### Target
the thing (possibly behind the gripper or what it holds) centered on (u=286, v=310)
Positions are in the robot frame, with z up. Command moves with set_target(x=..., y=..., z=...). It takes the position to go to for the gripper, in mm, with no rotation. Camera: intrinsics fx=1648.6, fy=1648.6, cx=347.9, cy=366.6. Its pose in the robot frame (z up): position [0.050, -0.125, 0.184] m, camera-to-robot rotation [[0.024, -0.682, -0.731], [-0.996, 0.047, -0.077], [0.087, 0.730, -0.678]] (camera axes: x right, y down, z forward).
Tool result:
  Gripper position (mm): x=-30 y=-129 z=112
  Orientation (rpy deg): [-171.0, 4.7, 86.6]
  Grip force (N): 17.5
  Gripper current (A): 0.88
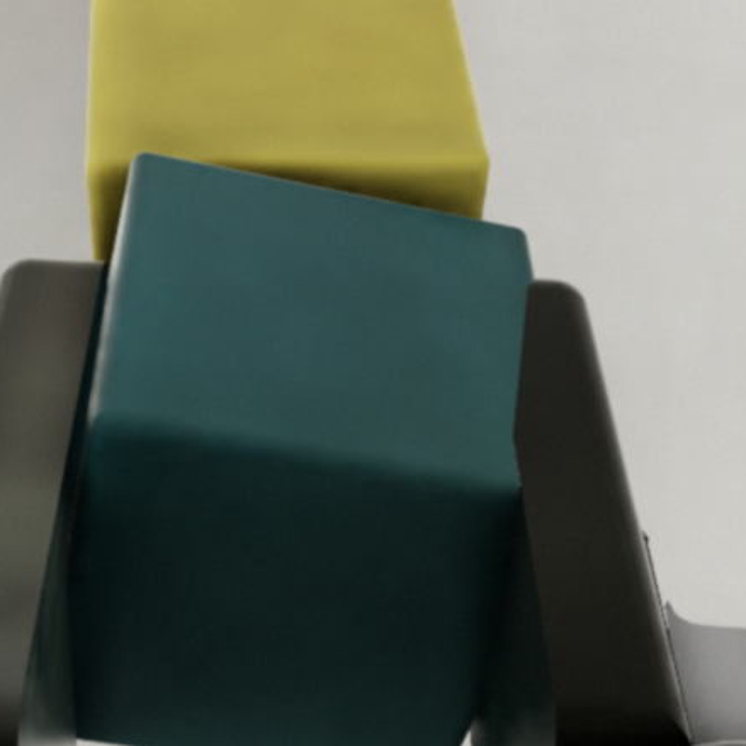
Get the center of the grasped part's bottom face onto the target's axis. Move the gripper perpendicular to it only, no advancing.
set_target(x=-30, y=-129, z=112)

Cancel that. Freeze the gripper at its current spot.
set_target(x=-30, y=-129, z=112)
